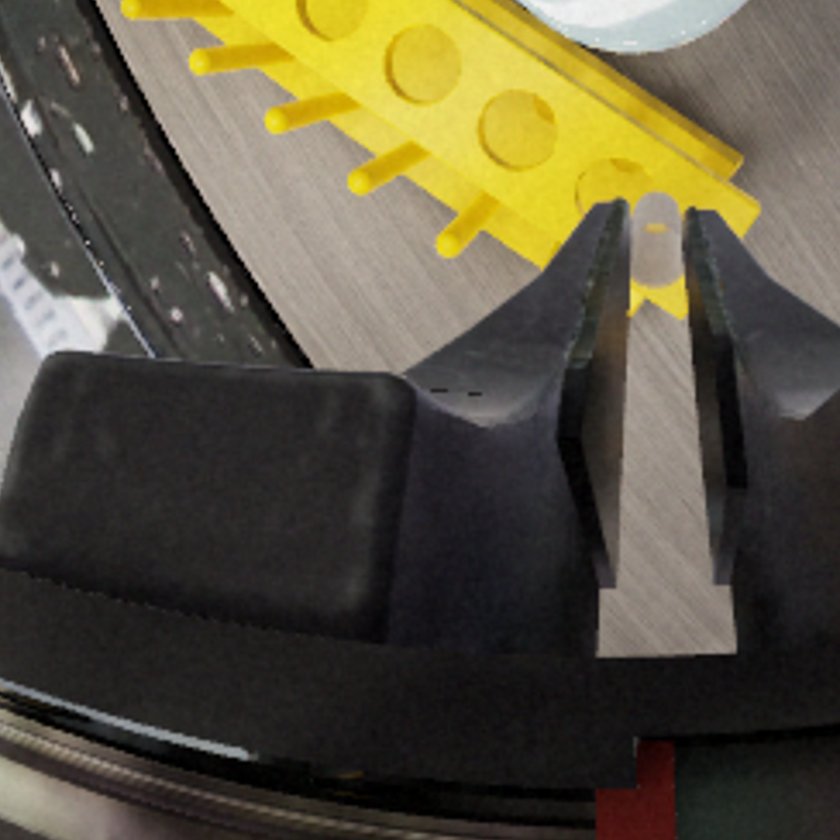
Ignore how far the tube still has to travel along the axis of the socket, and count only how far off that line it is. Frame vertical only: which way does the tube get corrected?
Toward the top

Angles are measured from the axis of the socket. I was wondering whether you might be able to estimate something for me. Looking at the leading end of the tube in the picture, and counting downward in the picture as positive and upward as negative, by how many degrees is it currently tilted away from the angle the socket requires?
+8°

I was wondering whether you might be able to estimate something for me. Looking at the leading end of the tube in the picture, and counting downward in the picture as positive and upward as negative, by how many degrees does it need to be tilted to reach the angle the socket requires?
-8°

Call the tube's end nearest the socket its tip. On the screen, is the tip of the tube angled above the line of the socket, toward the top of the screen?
No

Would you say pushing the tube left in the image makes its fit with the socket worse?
No

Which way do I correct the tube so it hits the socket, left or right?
left

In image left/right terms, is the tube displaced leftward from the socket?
No
